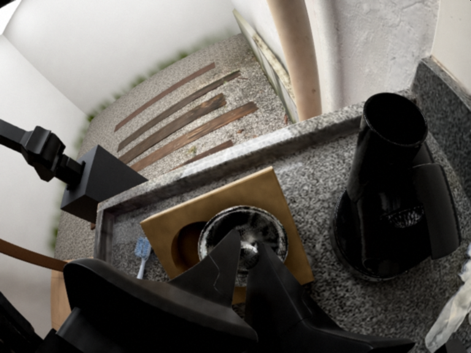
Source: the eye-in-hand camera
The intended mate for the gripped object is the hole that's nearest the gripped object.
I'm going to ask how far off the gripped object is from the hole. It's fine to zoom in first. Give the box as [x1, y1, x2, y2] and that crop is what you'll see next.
[130, 60, 400, 330]
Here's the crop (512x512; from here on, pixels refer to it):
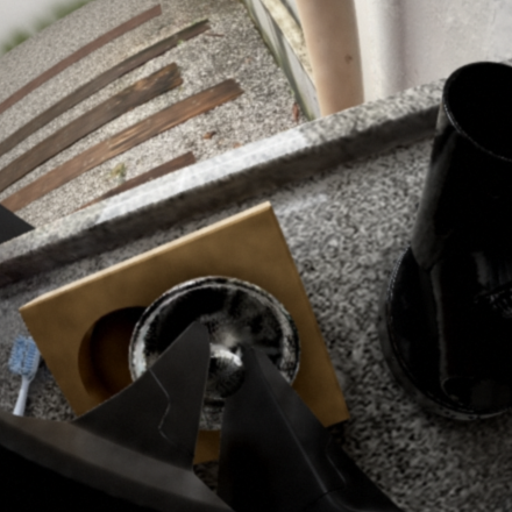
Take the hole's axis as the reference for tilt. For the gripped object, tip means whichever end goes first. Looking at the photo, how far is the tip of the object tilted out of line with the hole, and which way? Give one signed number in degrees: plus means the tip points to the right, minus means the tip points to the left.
-9°
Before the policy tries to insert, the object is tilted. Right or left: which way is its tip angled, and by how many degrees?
Left, 9 degrees
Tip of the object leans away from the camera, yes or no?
Yes
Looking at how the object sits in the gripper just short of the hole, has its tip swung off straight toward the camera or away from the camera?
Its tip has swung 4° away from the camera.
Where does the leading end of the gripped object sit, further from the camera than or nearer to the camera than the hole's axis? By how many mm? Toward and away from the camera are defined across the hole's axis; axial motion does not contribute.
19 mm nearer
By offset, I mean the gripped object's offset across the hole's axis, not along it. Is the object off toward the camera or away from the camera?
toward the camera
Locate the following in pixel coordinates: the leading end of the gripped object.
(213, 349)
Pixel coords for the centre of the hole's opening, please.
(147, 376)
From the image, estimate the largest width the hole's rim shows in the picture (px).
151
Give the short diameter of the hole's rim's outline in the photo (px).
122
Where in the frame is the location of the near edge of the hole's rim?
(169, 312)
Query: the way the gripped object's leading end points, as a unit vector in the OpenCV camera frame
[-0.04, -0.10, 0.99]
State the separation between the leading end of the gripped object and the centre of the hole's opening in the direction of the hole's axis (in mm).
5
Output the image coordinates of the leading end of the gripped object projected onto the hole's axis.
(143, 384)
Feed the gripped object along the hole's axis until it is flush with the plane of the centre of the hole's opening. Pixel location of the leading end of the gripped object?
(215, 341)
